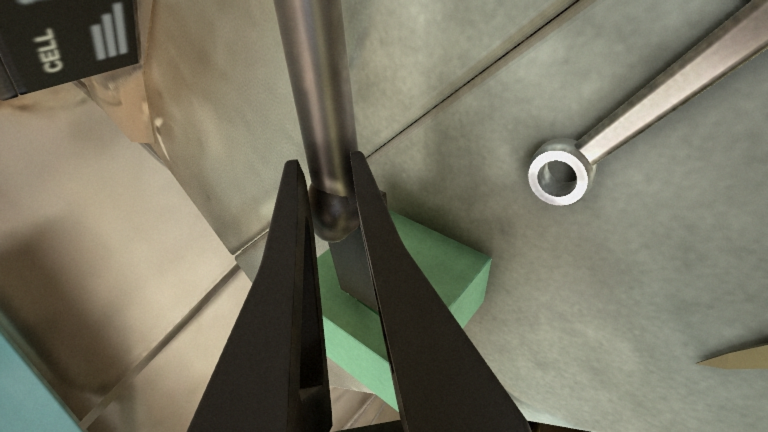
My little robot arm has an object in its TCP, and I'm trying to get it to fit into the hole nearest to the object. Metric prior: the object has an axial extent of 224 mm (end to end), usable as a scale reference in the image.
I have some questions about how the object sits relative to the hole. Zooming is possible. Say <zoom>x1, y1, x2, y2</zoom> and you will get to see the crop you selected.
<zoom>190, 0, 590, 400</zoom>
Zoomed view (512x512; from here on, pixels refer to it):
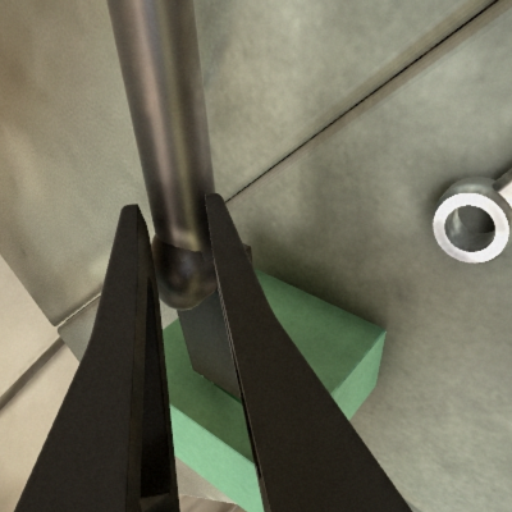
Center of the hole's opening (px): x=227, y=387
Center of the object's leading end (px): x=227, y=390
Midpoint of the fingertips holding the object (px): x=174, y=210
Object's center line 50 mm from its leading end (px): x=206, y=267
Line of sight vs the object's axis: 40°
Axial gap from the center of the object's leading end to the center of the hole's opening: 5.6 mm
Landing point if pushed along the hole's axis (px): x=228, y=401
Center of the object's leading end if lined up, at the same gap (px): x=226, y=376
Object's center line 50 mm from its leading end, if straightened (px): x=216, y=267

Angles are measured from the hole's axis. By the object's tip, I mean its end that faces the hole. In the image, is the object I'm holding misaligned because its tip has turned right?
Yes

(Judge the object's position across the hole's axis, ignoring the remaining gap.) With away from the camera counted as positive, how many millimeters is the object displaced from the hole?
-5.9 mm
